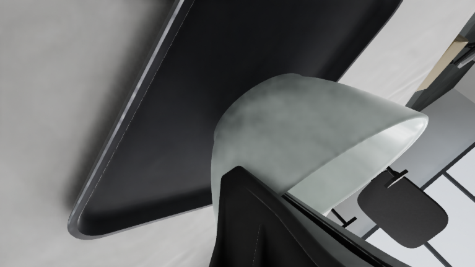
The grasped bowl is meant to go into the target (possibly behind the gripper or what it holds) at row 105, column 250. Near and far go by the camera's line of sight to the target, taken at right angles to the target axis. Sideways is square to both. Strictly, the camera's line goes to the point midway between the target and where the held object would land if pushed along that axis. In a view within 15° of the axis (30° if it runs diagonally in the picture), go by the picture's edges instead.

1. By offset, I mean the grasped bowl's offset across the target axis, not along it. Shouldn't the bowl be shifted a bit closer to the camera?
Yes
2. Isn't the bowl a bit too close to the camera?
No
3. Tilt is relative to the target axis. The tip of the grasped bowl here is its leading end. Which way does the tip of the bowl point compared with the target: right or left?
Right
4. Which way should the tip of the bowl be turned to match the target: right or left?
Left
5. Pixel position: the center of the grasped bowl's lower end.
(261, 114)
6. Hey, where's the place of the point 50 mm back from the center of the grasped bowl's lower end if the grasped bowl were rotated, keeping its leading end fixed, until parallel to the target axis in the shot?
(322, 180)
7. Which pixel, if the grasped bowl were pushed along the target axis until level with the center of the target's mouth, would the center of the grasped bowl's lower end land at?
(255, 108)
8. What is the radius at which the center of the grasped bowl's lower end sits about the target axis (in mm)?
6.9 mm
